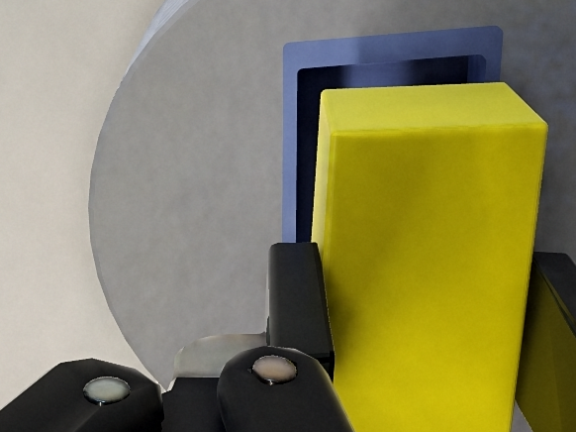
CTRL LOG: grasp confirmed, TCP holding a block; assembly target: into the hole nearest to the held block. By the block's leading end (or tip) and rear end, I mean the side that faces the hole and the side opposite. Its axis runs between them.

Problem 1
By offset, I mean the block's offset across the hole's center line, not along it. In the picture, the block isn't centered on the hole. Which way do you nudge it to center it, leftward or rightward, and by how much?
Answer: Leftward, 1.1 mm

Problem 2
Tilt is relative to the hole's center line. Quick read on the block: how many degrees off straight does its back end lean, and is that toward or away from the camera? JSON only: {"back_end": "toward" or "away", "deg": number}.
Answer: {"back_end": "toward", "deg": 3}

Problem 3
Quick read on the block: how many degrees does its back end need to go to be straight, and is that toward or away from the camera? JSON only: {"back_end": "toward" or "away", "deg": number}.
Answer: {"back_end": "away", "deg": 3}

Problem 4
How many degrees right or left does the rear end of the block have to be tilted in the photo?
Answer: 3° left.

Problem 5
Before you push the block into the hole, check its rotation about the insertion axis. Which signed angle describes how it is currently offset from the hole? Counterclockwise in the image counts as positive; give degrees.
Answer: -3°

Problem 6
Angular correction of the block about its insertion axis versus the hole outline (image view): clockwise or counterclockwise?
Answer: counterclockwise

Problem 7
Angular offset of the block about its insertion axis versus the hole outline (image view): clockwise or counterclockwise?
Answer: clockwise
